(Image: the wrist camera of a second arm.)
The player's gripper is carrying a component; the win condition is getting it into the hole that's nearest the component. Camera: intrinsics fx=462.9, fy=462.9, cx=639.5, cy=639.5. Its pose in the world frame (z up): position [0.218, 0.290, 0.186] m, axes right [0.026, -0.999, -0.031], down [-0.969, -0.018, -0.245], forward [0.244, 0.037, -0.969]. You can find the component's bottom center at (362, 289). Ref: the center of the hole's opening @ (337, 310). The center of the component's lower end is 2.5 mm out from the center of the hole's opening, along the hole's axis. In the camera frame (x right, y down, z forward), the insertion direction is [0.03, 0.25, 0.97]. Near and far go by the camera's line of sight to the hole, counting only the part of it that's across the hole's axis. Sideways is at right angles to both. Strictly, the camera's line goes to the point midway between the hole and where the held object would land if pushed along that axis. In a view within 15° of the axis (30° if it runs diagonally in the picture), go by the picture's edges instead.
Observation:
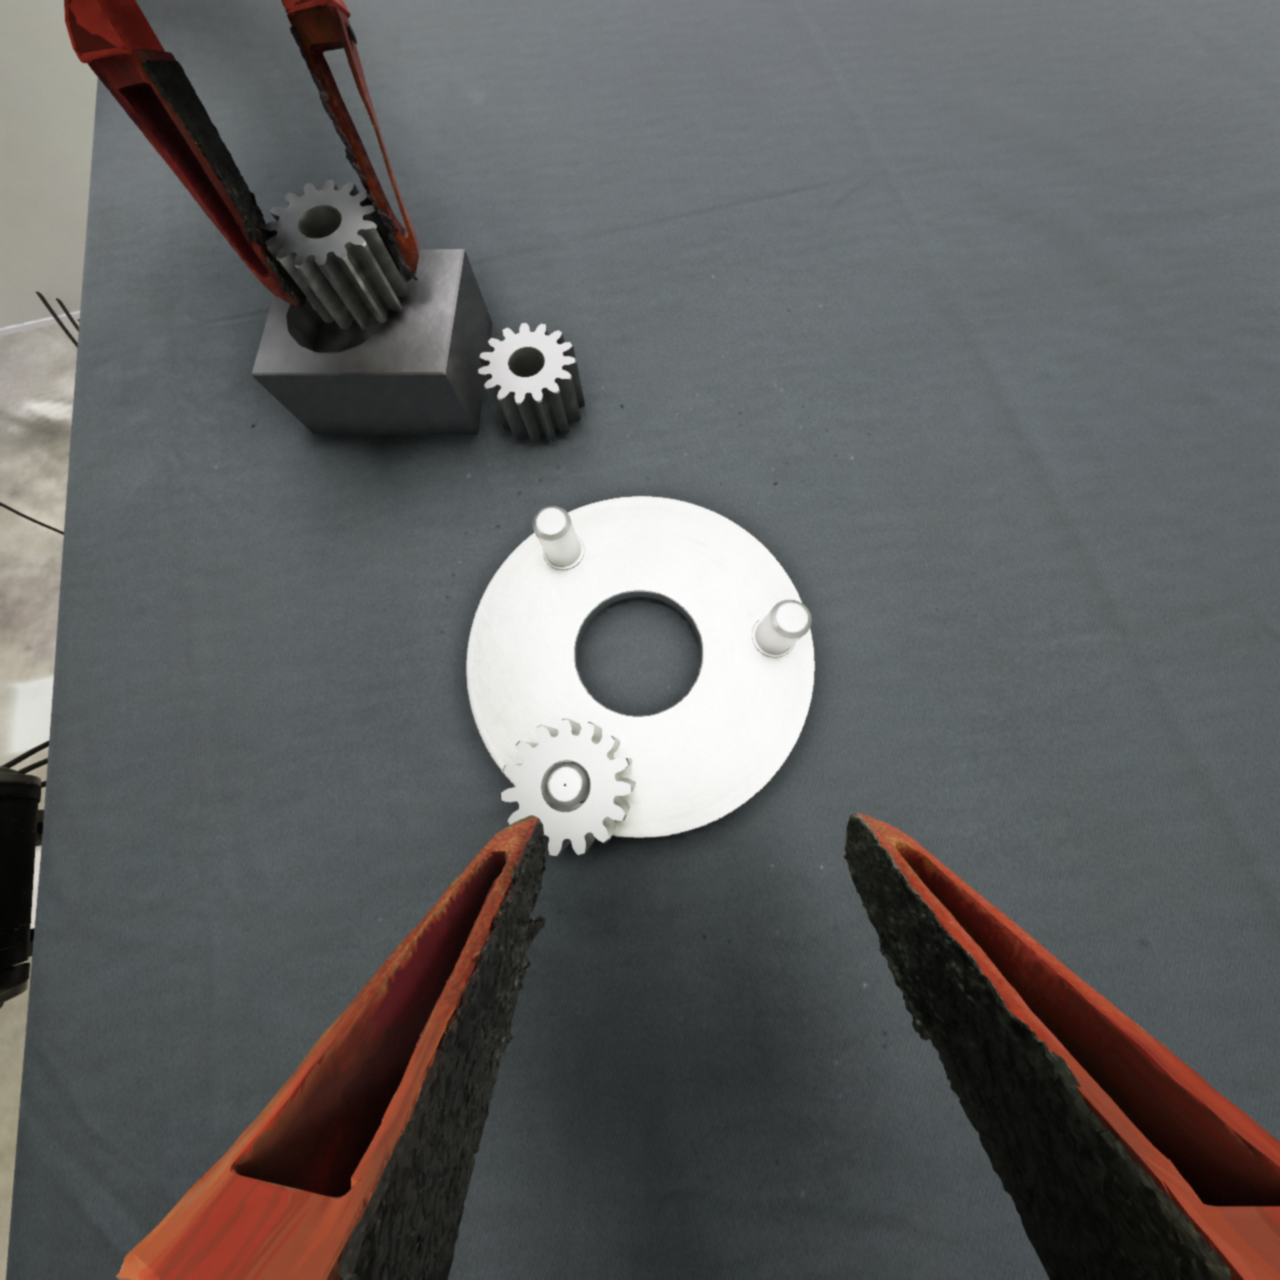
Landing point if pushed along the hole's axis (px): (366, 295)
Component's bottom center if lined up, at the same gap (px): (333, 305)
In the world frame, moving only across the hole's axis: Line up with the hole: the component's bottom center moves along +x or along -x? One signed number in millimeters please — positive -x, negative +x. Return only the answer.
8.0
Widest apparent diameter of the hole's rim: 105 px
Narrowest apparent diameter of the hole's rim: 78 px
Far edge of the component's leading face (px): (341, 257)
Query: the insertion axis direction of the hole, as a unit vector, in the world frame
[0.00, 0.00, -1.00]
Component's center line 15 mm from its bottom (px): (338, 251)
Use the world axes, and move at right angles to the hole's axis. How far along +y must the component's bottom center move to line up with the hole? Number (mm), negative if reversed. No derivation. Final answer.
10.8
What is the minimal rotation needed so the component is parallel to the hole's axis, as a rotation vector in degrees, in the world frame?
[0, 1, 0]
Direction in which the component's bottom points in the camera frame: [0.03, 0.24, 0.97]
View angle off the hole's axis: 56 deg
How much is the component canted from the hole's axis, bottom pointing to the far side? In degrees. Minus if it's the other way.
1
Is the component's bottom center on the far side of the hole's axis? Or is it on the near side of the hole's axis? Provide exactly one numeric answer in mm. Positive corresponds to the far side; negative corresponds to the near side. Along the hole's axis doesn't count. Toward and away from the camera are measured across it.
0.2
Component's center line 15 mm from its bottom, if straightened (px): (338, 251)
